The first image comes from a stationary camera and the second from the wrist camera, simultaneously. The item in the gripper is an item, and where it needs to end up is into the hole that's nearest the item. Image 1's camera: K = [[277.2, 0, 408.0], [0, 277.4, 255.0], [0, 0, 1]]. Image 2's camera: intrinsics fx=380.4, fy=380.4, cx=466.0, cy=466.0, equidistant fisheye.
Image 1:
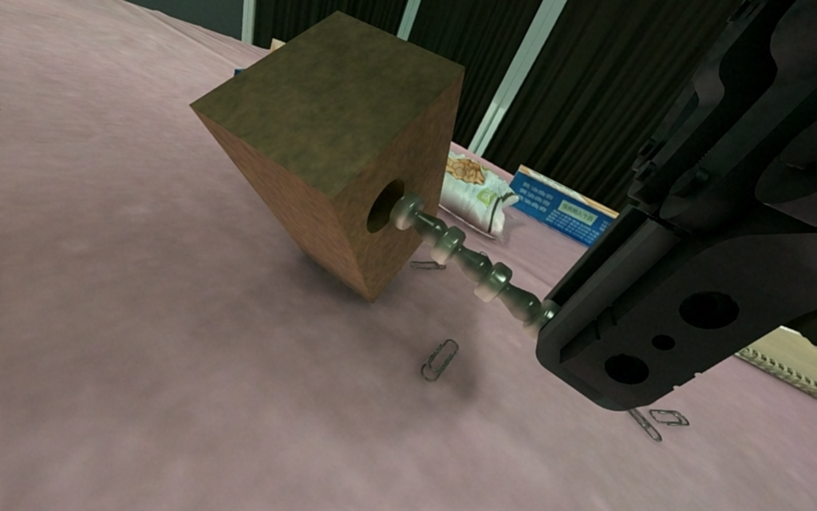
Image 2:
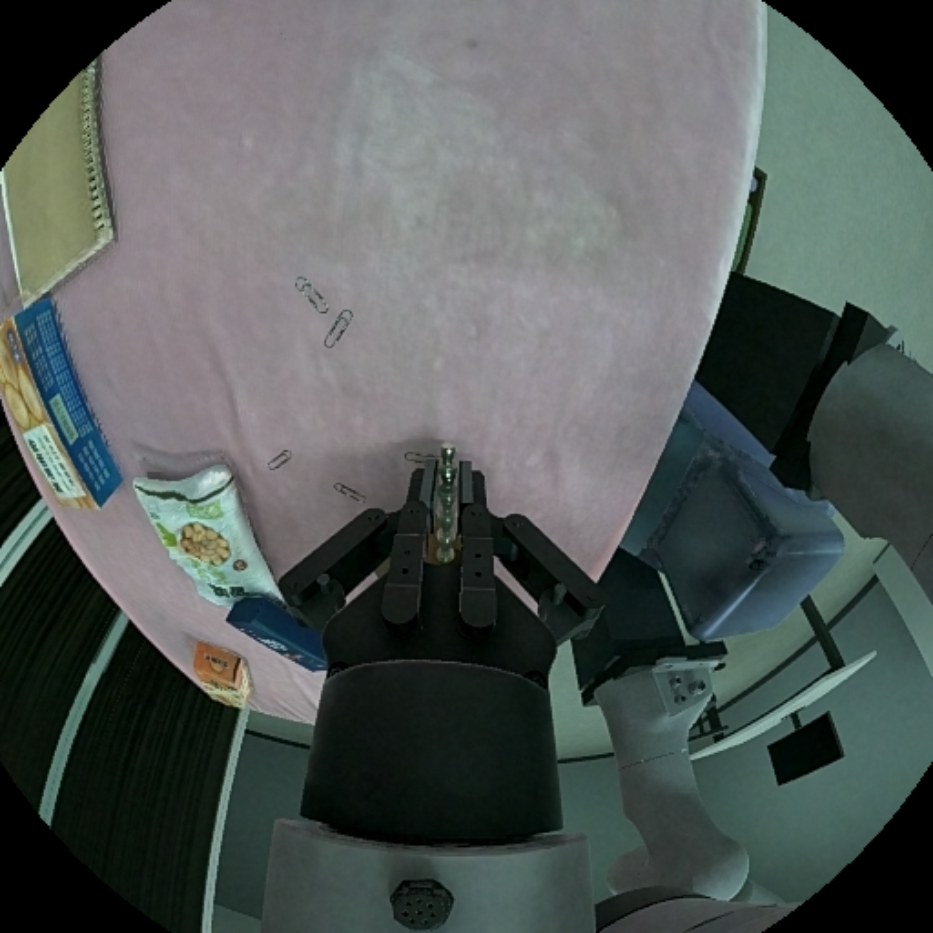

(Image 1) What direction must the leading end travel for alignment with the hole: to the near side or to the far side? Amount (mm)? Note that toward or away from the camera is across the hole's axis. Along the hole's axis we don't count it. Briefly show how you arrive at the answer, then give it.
Image 1: leading end at x=400, y=205, hole at x=386, y=206
Image 2: leading end at x=445, y=557, hole at x=453, y=558
Let g be the gap along the axis, d the offset away from image 1's camera, and s the offset downward in image 1
s ≈ -2.4 mm
In image 1 it looks 3.5 mm out along the axis: 0.92 g + 0.39 d + 0.01 s = 3.5
In image 2 it looks -5.4 mm across the axis (right is positive): -0.91 d + 0.41 s = -5.4
Solving: g = 1.8 mm, d = 4.9 mm
So: 4.9 mm to the near side
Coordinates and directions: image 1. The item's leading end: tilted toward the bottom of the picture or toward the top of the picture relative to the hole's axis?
Up
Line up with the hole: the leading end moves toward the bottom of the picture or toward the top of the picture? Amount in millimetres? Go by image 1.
2.4 mm down
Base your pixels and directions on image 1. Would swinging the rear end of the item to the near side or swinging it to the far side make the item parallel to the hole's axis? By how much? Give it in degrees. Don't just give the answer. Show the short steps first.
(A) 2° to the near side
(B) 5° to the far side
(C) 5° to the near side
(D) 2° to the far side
Leading end at x=400, y=205
50 mm back along its center line: x=541, y=314
If it were straight, that would be at x=553, y=300
The difference has a component of 1.5 px to the far side
At about 1.02 px/mm, that's 1.5 / 1.02 = 1.5 mm
Its rear end leans asin(1.5 / 50) = 2° that way, so its leading end points to the near side
So: A
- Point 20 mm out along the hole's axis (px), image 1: x=444, y=243
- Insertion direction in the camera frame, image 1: [-0.81, -0.54, 0.24]
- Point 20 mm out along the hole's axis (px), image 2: x=453, y=538
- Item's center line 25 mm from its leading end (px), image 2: x=445, y=527
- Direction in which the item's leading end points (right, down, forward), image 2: [-0.05, 0.86, 0.51]
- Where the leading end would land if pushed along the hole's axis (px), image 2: x=445, y=558
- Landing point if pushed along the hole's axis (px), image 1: x=395, y=203
